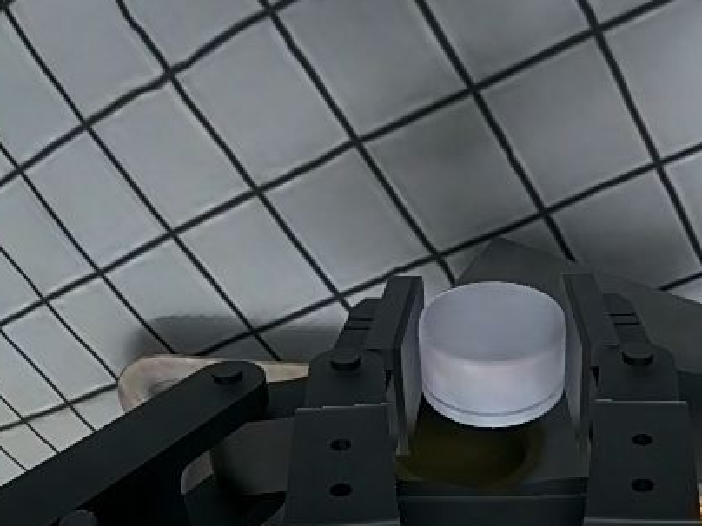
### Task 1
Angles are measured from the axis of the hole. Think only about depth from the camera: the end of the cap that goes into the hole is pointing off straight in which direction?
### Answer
Toward the camera
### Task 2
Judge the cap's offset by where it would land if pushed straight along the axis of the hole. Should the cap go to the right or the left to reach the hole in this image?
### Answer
The left
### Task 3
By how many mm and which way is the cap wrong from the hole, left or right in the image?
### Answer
6.2 mm right
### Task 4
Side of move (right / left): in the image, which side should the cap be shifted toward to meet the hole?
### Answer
Left
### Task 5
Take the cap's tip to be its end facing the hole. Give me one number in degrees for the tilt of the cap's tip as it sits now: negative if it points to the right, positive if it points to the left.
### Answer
-7°
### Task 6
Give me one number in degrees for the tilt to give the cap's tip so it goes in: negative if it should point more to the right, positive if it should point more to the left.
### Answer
+7°
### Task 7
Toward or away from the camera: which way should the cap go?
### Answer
Toward the camera
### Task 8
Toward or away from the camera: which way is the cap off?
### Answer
Away from the camera
